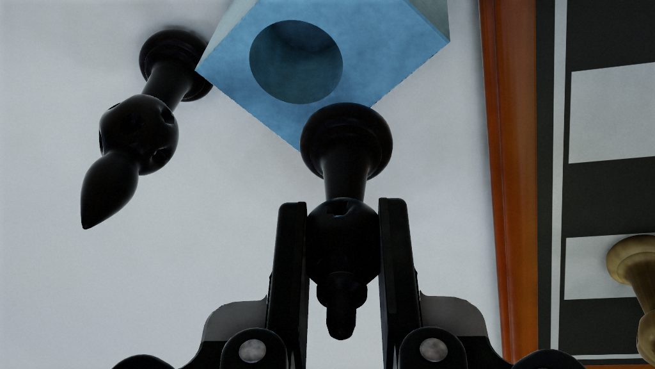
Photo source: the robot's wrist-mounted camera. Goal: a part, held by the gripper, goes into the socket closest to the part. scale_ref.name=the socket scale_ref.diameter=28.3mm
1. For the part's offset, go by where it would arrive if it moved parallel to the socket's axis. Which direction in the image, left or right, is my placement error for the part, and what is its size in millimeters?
Right, 18.9 mm

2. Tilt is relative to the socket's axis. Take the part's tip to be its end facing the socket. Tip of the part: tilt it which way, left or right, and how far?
4° to the right

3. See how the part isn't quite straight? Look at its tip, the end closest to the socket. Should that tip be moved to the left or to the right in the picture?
Right

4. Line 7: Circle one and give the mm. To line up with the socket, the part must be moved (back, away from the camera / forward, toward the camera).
Forward, toward the camera, 8.5 mm
